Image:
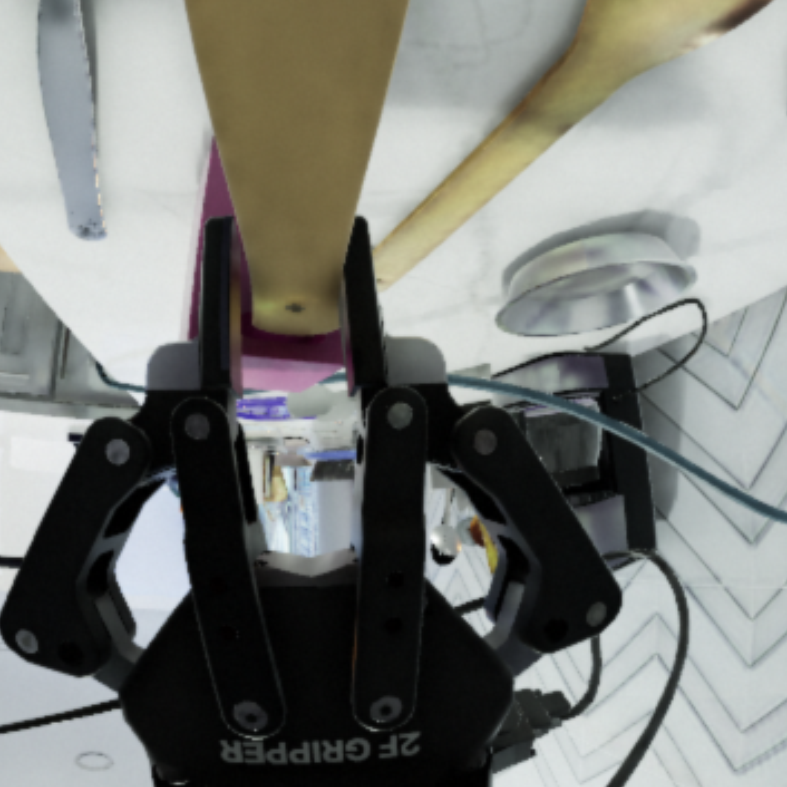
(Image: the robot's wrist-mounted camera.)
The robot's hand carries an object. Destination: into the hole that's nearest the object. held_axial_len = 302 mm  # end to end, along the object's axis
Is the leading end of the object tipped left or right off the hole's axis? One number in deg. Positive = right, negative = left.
18
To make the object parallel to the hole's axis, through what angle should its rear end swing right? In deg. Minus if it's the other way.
18
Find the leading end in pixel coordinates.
(297, 325)
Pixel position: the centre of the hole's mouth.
(281, 327)
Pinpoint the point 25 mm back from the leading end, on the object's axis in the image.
(296, 296)
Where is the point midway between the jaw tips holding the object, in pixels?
(296, 236)
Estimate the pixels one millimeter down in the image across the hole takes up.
3.2
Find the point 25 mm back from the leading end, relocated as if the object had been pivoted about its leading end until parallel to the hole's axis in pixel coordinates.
(326, 296)
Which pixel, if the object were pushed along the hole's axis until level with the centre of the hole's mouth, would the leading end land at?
(293, 328)
